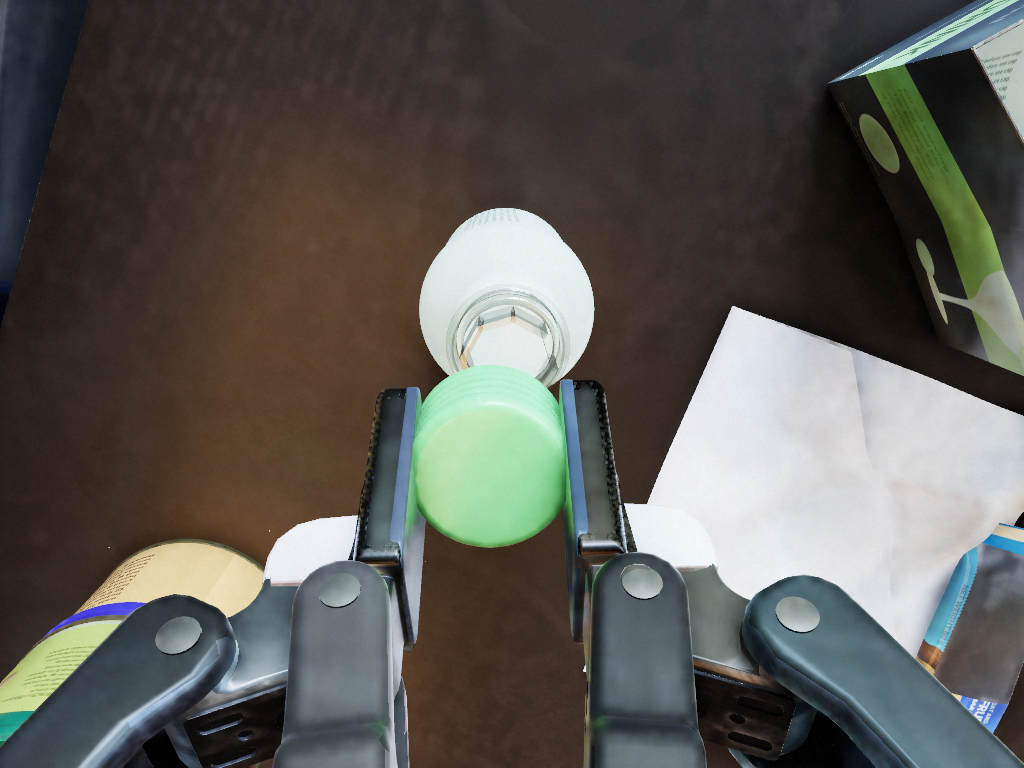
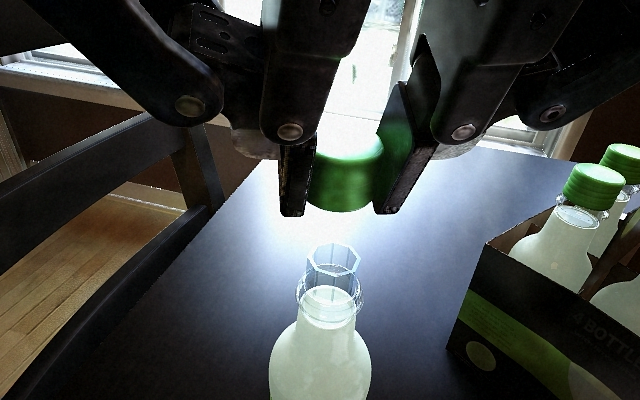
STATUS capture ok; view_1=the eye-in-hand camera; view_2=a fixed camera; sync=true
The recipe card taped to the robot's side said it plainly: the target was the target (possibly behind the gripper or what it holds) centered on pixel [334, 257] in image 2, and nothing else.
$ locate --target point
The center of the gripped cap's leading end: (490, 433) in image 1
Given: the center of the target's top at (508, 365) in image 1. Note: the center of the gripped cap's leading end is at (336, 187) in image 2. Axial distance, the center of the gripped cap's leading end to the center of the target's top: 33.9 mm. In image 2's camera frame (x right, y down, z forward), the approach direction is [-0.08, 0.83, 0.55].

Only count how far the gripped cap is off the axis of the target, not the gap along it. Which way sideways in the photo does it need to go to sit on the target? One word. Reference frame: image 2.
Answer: right
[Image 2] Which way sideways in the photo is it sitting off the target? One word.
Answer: left
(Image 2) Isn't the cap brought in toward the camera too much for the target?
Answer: Yes
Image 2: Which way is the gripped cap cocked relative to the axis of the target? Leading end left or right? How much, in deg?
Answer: left, 1 degree
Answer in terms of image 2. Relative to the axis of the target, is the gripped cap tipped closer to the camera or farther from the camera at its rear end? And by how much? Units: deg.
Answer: closer, 5 degrees
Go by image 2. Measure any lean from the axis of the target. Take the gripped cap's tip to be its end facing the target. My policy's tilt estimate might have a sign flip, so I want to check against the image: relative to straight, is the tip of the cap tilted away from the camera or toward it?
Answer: The tip is tilted away from the camera.
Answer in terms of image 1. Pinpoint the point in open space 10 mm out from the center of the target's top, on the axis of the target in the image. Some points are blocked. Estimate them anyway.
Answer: (509, 376)
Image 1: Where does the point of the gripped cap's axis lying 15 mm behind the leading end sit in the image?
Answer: (489, 470)
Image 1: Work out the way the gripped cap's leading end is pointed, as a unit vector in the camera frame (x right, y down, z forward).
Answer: [-0.01, -0.33, 0.94]
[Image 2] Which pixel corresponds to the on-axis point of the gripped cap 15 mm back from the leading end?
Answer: (341, 147)
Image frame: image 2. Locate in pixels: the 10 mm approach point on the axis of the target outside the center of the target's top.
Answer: (336, 237)
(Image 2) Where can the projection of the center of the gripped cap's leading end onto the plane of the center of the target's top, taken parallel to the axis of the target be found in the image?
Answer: (327, 265)
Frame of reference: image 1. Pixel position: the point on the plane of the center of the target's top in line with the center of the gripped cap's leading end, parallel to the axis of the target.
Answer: (492, 385)
